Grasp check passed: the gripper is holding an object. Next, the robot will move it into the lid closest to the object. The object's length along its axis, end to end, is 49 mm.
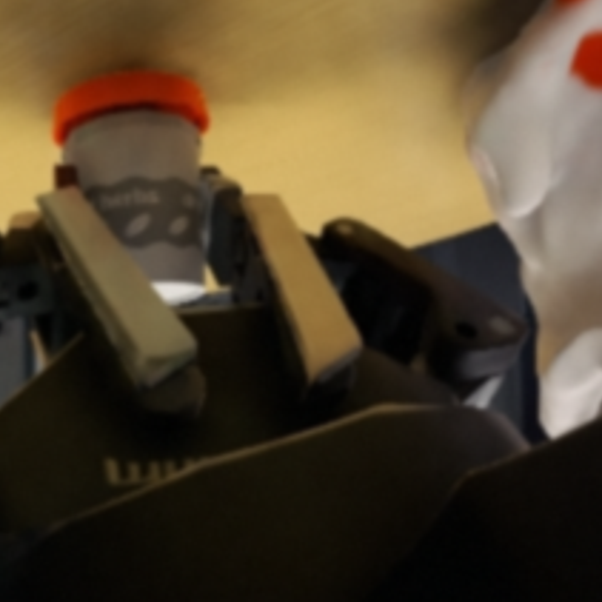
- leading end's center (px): [131, 146]
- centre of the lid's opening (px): [131, 133]
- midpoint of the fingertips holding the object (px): [133, 193]
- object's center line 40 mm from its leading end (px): [141, 267]
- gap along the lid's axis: 4.3 mm
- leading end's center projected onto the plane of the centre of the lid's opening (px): [130, 133]
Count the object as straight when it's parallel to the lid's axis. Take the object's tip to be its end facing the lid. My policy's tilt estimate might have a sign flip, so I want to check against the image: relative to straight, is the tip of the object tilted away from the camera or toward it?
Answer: The tip is tilted away from the camera.
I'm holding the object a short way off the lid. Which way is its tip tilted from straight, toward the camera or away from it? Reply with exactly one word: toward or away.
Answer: away
